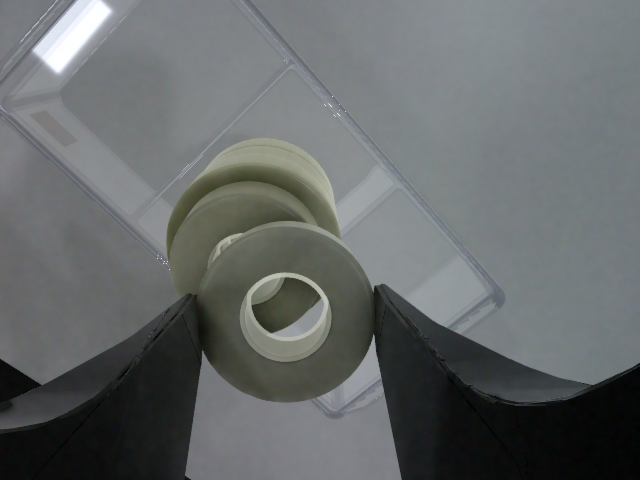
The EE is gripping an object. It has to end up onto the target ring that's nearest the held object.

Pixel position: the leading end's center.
x=287, y=301
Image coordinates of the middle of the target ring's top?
x=246, y=270
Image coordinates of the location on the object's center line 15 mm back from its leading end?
x=286, y=314
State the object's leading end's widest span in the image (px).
163 px
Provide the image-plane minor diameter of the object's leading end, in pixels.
158 px
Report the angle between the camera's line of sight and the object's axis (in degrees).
14 degrees
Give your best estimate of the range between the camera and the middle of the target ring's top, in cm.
17.1 cm
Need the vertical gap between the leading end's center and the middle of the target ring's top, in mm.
10.5 mm
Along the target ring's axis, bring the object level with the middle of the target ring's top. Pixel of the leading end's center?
x=288, y=286
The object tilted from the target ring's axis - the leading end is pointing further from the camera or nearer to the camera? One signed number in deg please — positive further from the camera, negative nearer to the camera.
12
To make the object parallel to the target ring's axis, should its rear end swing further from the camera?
Yes
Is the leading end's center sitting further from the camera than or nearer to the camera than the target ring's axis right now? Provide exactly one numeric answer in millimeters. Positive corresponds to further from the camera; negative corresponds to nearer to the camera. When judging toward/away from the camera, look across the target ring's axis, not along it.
3.3
